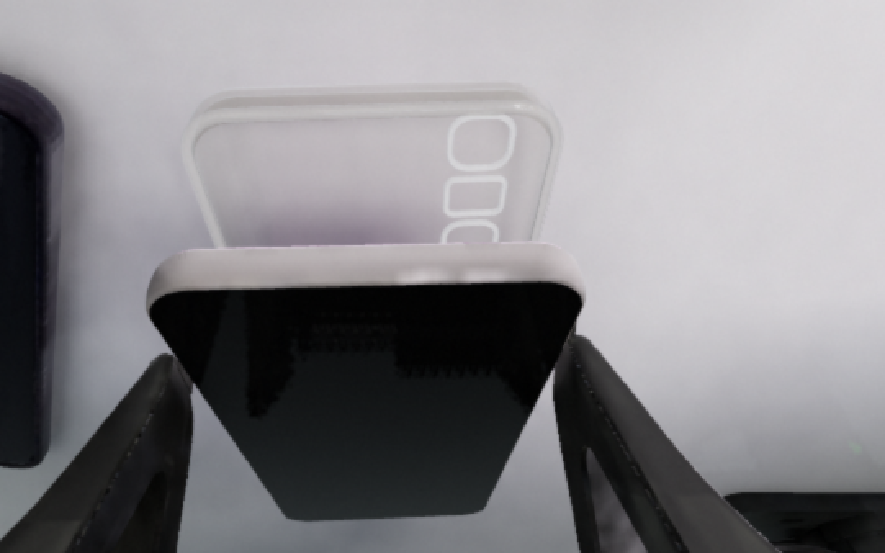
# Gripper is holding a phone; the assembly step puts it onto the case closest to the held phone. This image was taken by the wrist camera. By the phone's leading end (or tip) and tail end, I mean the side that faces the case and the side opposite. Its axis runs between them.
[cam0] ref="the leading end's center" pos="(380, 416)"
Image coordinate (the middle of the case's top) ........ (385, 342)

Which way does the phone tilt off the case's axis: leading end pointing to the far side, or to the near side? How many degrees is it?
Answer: 5° to the near side
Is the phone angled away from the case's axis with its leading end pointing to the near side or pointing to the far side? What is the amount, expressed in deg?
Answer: 5° to the near side
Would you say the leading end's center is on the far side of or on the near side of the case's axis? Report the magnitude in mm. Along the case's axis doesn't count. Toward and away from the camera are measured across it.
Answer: 3.9 mm to the far side
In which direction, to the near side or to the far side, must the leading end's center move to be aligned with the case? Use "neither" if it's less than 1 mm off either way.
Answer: near side
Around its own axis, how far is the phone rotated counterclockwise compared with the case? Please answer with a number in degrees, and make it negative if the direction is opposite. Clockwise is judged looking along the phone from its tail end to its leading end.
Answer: -1
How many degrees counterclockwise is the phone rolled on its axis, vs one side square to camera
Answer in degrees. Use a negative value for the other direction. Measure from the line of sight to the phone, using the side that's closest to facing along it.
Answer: 1
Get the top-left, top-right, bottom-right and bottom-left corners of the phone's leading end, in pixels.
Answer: (143, 243), (585, 234), (479, 489), (290, 496)
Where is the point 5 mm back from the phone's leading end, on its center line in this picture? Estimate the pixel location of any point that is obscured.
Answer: (380, 435)
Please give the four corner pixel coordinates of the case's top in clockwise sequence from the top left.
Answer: (159, 112), (578, 100), (489, 449), (292, 459)
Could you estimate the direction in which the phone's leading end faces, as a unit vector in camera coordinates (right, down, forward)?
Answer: [-0.04, -0.79, 0.61]
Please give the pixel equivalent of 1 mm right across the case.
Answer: 3.5
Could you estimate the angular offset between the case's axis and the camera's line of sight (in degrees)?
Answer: 56
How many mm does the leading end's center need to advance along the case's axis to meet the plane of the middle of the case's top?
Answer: 20.4 mm
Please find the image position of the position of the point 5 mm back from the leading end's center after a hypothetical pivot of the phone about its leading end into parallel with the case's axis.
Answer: (380, 434)
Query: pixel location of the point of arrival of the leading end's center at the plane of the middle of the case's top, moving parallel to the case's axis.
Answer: (378, 350)
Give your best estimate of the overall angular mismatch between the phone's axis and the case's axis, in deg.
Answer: 5
